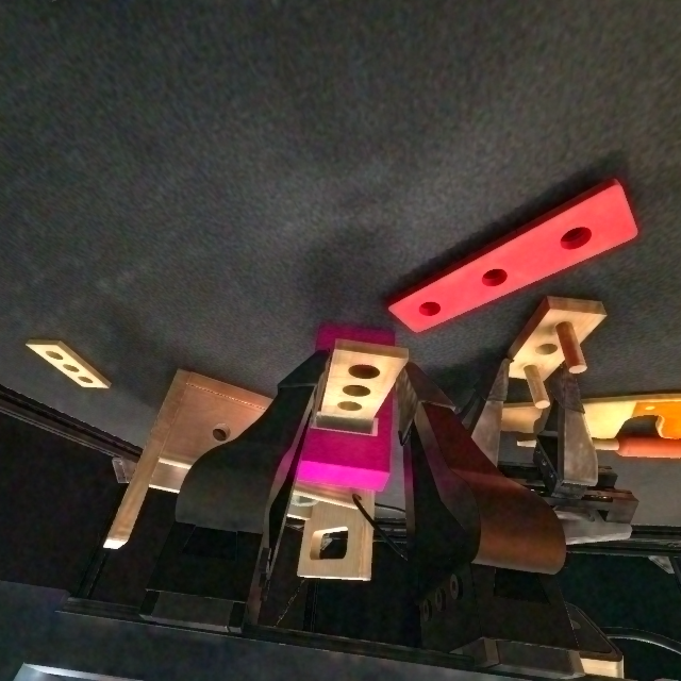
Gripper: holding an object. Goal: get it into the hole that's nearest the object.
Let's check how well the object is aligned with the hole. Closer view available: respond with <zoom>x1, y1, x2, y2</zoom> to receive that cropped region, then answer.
<zoom>260, 270, 440, 450</zoom>
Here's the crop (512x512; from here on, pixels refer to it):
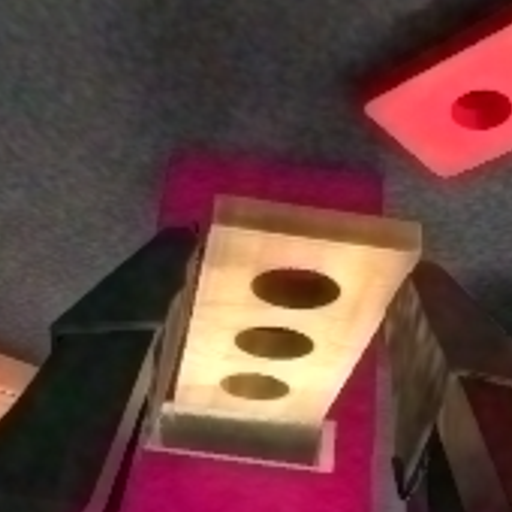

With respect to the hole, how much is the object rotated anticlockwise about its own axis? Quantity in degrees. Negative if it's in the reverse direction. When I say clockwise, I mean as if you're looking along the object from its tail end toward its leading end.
2

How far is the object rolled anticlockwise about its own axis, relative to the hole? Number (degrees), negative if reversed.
2

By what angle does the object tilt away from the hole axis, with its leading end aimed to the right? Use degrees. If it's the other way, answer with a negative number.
-6

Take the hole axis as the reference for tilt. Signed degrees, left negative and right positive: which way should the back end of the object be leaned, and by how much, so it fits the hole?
-6°

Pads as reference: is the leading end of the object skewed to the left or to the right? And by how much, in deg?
0°

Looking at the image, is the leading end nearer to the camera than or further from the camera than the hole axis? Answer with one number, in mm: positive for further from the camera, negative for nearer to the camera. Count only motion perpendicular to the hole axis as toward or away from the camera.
5.9

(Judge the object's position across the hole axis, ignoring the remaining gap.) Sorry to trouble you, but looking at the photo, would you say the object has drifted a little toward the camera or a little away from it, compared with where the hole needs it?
away

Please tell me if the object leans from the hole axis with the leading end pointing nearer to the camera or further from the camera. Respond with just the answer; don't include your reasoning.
further

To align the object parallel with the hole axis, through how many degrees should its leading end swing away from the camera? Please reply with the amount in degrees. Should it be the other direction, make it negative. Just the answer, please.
-5
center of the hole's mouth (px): [236, 434]
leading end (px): [247, 401]
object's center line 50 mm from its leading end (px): [292, 286]
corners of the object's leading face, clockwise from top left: [176, 379], [320, 399], [319, 424], [173, 404]
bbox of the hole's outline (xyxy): [148, 401, 322, 467]
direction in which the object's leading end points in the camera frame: [-0.12, 0.52, 0.85]
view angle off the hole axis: 23°
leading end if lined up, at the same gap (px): [236, 430]
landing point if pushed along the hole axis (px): [247, 406]
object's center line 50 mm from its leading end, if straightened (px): [257, 260]
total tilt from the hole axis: 8°
